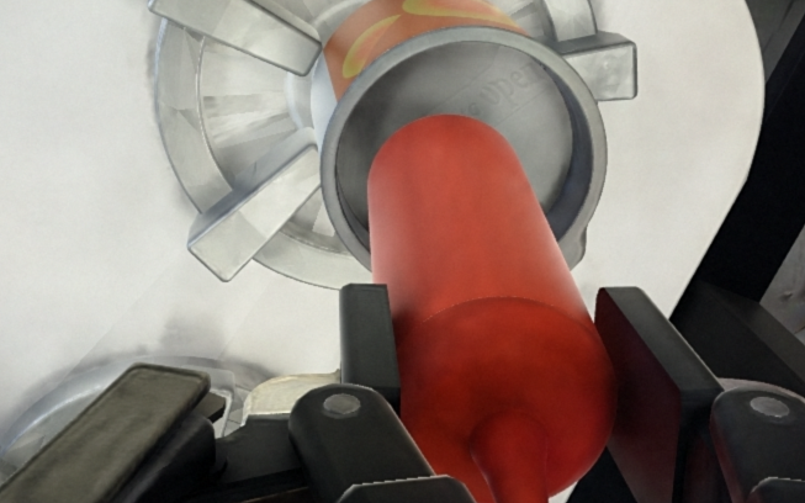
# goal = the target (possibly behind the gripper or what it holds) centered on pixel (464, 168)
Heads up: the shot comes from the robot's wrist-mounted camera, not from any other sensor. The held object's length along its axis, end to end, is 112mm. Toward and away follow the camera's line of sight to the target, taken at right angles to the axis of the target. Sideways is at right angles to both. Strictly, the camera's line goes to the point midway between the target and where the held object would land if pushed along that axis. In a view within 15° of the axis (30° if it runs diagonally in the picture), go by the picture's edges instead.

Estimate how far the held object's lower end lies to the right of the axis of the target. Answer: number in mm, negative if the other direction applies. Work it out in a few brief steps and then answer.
Leading end at (444, 184), target at (464, 168)
Gap along the axis ≈ 6.3 mm
Pushed straight in, it lands at (438, 175)
Its miss has a component of 25.7 px left
Scale that way ≈ 4.42 px/mm
Offset = 25.7 / 4.42 = 5.8 mm
=> -5.8
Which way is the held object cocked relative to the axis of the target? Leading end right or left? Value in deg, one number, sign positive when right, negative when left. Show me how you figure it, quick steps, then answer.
Leading end at (444, 184)
50 mm back along its center line: (471, 293)
If it were straight, that would be at (500, 285)
The difference has a component of 29.3 px left
At about 5.66 px/mm, that's 29.3 / 5.66 = 5.2 mm
Its rear end leans asin(5.2 / 50) = 6° that way, so its leading end points right
=> 6
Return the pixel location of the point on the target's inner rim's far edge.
(523, 267)
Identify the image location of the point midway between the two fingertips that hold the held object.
(485, 339)
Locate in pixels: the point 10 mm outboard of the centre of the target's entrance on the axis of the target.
(474, 183)
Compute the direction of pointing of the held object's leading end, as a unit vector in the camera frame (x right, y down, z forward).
[0.02, -0.32, 0.95]
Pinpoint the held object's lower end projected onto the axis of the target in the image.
(470, 177)
